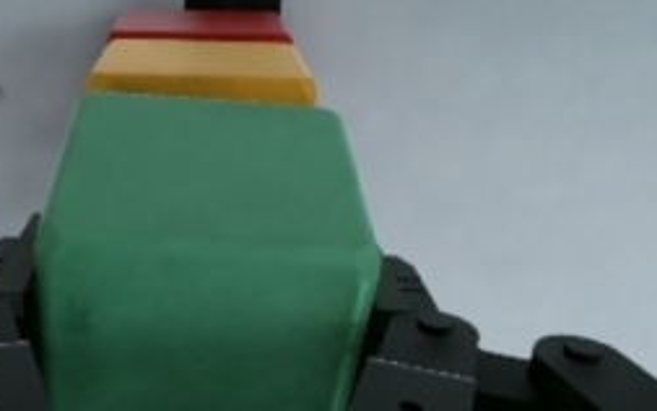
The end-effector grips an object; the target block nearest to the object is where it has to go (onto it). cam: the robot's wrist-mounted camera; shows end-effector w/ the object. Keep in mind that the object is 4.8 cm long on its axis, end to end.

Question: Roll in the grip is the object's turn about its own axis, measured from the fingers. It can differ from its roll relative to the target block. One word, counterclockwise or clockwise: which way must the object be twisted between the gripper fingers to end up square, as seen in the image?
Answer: counterclockwise
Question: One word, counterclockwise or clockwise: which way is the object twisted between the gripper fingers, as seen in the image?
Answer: clockwise
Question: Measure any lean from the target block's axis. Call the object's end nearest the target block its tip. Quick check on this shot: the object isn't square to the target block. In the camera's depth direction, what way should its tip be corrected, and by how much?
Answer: Away from the camera, 11.9°
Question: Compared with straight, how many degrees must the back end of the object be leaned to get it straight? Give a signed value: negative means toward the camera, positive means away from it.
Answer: -11.9°
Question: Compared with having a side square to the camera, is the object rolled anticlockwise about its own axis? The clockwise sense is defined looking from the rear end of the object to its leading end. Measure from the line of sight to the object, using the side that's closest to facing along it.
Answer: No
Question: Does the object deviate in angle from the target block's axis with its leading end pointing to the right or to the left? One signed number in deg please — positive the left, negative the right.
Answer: -0.3
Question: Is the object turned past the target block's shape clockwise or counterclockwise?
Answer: clockwise
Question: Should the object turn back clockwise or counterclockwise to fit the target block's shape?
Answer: counterclockwise
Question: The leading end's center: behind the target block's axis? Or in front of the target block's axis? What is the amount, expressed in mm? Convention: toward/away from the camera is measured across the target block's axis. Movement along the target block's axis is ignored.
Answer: In front, 2.0 mm
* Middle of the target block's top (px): (199, 190)
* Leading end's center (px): (202, 210)
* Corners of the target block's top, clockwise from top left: (85, 76), (317, 82), (300, 291), (93, 287)
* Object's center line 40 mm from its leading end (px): (199, 344)
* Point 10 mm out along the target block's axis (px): (199, 206)
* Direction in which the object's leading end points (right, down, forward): [0.00, -0.62, 0.78]
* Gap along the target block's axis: 17.6 mm
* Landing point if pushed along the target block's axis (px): (202, 181)
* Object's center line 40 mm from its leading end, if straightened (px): (201, 300)
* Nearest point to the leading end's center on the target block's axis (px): (199, 219)
